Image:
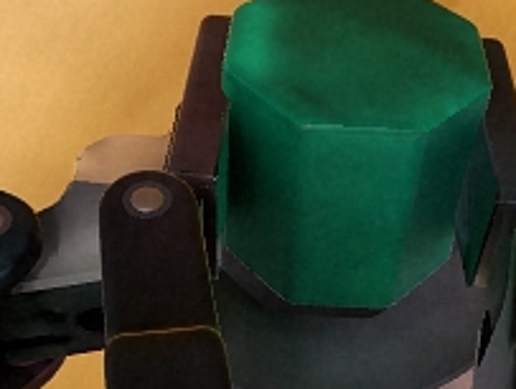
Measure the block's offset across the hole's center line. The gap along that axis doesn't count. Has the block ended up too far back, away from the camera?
No
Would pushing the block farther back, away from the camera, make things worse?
No
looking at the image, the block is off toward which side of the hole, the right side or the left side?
the right side
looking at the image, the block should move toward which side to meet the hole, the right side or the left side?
the left side
